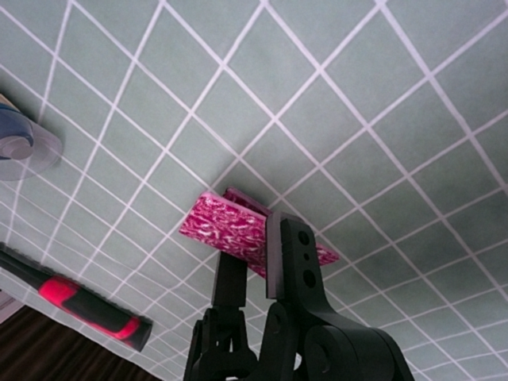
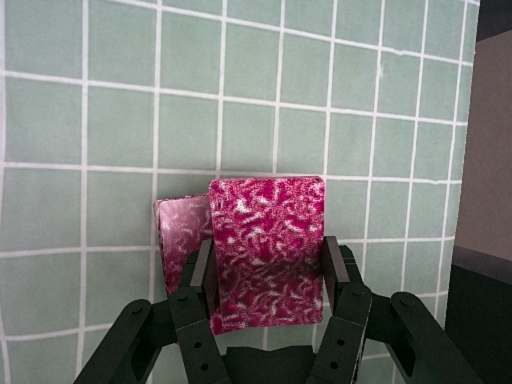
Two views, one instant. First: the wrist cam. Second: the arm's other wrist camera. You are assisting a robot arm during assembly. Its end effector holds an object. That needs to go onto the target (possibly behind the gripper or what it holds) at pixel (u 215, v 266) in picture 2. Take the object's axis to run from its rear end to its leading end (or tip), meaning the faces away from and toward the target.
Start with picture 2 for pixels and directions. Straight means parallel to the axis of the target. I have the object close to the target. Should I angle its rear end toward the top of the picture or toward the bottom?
Top

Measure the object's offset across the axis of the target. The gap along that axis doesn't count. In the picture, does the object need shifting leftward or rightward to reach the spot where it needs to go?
It needs shifting leftward.

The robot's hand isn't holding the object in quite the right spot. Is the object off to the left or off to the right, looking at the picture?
It's off to the right.

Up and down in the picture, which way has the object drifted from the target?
Up

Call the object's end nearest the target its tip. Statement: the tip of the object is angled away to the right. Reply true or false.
true

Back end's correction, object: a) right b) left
a

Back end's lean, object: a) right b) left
b
